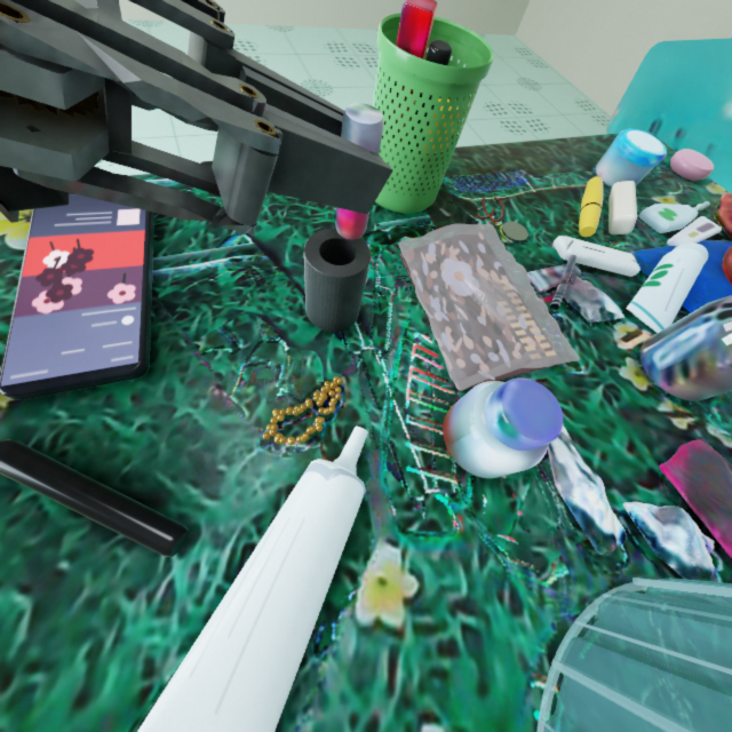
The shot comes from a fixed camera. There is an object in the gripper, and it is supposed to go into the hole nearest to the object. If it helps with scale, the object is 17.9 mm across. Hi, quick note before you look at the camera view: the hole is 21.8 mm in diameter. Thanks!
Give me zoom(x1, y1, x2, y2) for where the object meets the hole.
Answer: zoom(240, 90, 470, 320)
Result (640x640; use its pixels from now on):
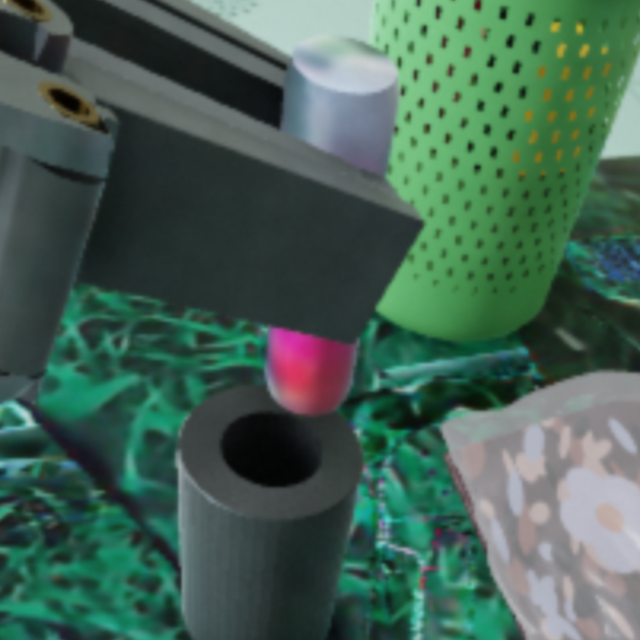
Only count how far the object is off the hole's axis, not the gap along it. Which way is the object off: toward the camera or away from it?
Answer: Away from the camera, 9.8 mm.
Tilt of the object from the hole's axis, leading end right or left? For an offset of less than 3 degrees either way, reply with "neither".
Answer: neither
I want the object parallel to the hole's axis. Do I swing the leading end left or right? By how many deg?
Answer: 0 degrees
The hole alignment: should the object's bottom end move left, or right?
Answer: left
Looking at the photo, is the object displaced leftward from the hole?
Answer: No
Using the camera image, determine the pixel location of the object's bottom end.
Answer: (307, 388)
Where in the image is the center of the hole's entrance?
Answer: (272, 448)
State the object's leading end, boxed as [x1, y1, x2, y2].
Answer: [266, 360, 347, 417]
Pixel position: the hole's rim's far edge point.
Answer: (276, 412)
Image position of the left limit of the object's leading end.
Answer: (266, 382)
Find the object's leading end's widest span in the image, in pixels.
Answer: 81 px
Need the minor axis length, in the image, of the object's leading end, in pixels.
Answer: 55 px
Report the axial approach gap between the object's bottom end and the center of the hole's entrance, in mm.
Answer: 8.3 mm
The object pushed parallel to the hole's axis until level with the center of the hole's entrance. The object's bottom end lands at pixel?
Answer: (303, 420)
